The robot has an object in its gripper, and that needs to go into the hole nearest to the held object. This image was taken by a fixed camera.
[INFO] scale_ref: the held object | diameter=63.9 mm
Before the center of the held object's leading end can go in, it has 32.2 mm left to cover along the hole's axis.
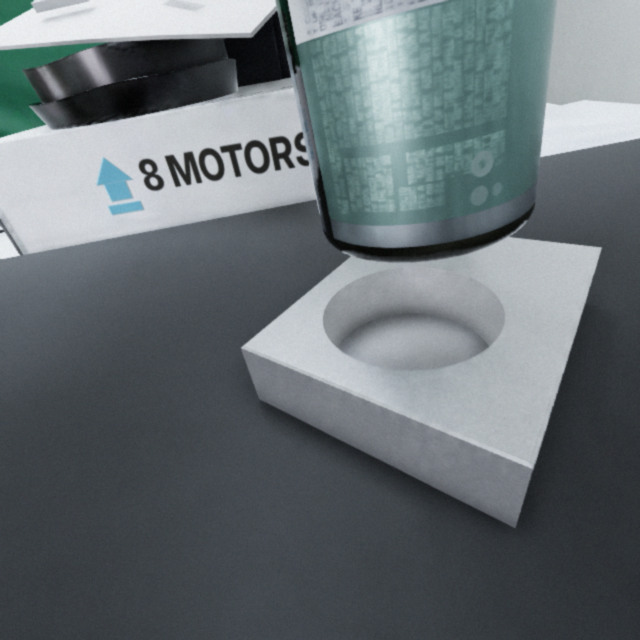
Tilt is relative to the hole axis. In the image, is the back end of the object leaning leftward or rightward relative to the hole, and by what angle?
Leftward, 3°
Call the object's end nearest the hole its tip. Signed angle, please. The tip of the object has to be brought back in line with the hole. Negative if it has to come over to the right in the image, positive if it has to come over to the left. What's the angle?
3°
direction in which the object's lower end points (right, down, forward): [0.20, 0.81, 0.54]
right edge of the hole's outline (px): (503, 307)
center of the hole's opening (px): (408, 309)
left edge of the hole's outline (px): (324, 311)
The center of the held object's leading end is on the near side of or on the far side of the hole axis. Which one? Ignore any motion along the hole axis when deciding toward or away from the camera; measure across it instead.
far side
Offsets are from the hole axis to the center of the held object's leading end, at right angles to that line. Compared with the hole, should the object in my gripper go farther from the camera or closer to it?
It should go closer to the camera.
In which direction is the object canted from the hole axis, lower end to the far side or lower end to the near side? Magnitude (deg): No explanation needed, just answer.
1° to the near side
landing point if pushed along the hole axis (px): (421, 304)
